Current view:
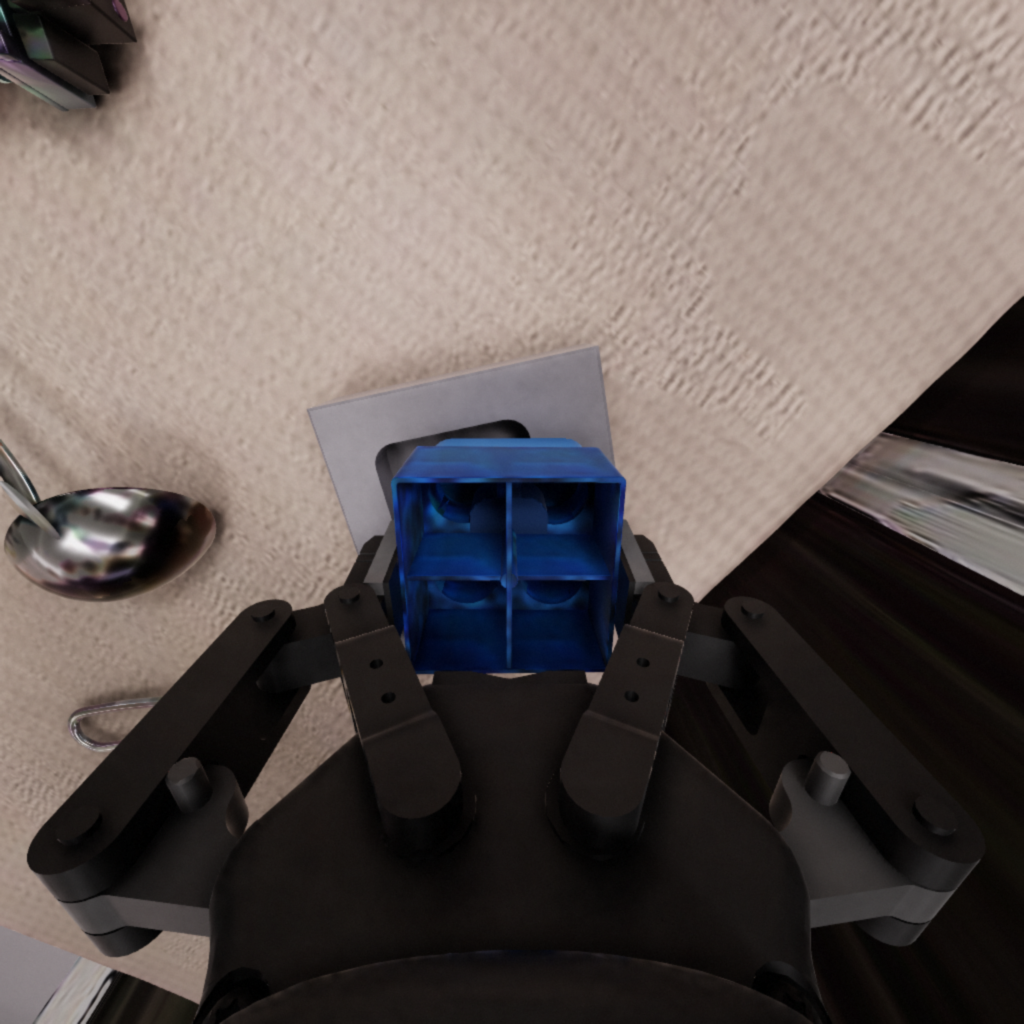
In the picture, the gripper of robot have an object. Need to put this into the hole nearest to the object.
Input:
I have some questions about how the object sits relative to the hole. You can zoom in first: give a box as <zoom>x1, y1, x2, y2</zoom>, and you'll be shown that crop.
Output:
<zoom>290, 380, 690, 780</zoom>
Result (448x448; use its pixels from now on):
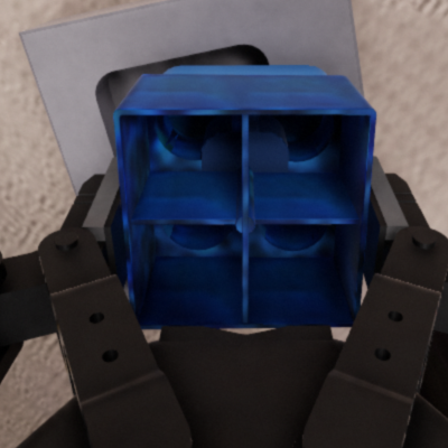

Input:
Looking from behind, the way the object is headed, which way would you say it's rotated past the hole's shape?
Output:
Clockwise.

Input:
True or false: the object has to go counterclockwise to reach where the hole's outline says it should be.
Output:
True.
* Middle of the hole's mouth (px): (197, 143)
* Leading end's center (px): (244, 150)
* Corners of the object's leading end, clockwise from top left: (155, 65), (333, 65), (324, 226), (165, 227)
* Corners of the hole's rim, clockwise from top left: (88, 76), (264, 39), (296, 204), (138, 234)
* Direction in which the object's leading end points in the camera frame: [-0.01, -0.34, 0.94]
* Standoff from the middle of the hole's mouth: 0.9 mm
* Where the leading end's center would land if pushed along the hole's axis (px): (244, 149)
